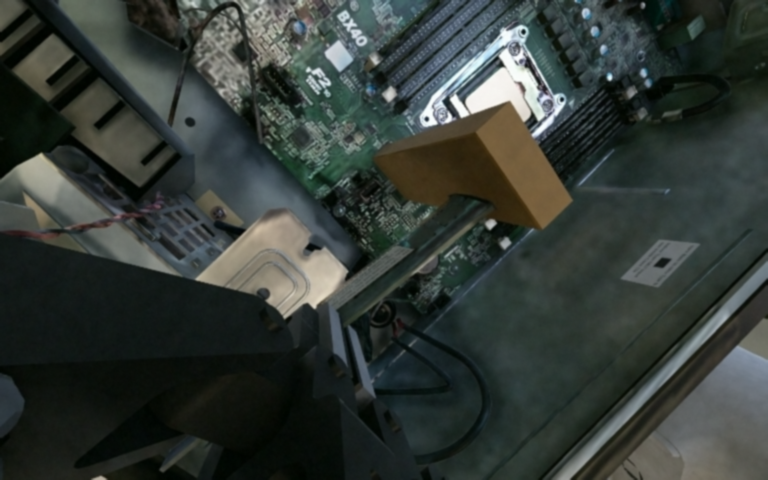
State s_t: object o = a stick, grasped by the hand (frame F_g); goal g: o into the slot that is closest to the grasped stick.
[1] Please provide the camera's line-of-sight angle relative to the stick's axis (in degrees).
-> 76
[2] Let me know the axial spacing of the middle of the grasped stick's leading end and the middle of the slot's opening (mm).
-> 7
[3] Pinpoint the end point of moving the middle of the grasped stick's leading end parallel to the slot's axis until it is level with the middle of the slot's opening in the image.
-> [486, 187]
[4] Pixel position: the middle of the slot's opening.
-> [469, 201]
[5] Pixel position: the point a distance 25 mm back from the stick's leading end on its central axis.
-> [416, 245]
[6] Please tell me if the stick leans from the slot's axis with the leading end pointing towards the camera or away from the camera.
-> towards
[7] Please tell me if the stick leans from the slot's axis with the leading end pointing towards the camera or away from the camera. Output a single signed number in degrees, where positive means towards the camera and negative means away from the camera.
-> 4
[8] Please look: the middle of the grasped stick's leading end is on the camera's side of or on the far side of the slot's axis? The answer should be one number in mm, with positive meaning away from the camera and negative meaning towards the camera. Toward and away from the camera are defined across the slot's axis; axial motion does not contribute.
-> -24
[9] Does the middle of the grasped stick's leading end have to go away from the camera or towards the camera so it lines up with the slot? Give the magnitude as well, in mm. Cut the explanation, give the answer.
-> 24 mm away
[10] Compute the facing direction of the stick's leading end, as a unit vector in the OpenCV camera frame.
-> [0.78, -0.62, -0.03]
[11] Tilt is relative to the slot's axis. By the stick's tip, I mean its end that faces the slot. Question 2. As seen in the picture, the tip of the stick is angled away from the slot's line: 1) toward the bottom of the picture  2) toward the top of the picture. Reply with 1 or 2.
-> 1
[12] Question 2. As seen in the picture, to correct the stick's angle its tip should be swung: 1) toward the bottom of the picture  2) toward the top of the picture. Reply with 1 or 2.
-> 2
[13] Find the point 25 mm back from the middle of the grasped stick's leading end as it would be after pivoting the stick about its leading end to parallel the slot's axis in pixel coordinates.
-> [420, 249]
